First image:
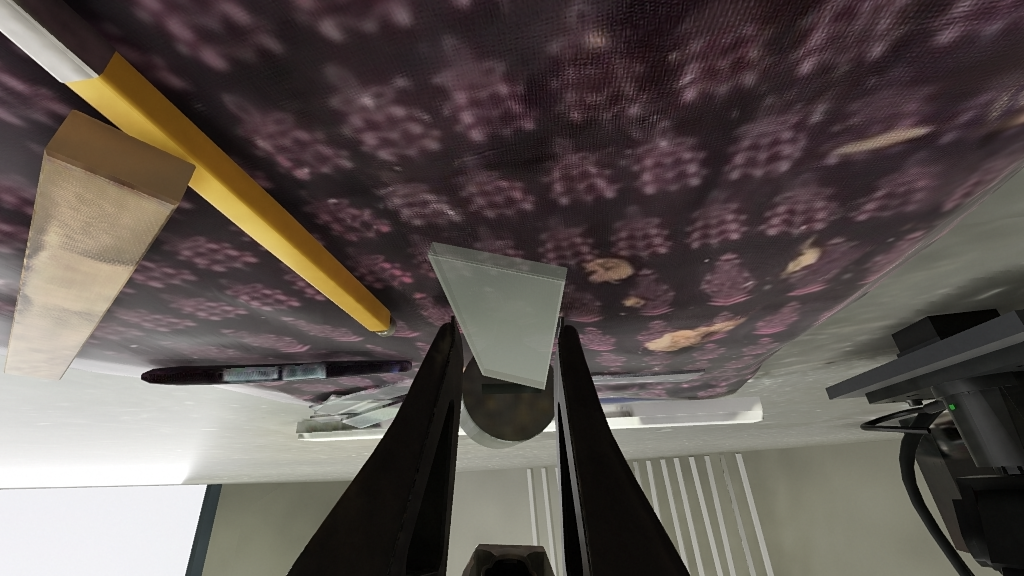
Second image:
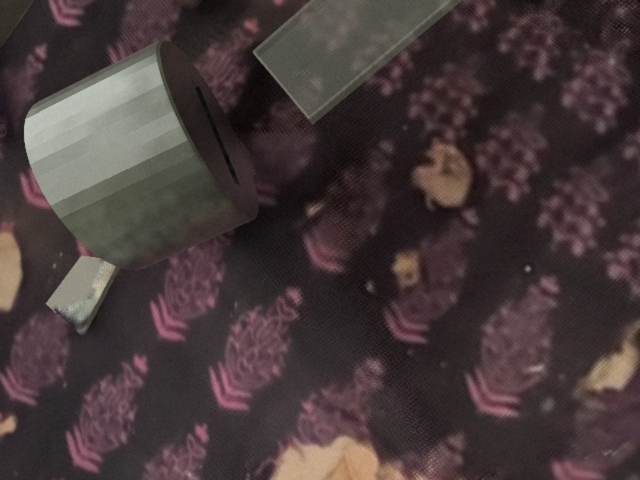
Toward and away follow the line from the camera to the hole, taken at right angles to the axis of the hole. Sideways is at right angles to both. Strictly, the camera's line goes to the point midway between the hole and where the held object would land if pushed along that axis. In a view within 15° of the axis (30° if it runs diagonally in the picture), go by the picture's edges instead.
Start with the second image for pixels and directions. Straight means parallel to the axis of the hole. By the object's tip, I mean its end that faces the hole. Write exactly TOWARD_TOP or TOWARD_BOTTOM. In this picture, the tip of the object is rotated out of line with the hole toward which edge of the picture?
TOWARD_BOTTOM

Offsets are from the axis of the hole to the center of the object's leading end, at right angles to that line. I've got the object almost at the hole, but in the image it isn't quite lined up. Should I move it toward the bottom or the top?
bottom

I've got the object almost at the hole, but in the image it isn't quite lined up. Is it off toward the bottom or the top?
top

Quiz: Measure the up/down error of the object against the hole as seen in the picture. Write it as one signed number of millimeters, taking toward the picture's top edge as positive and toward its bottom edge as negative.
+3.3 mm
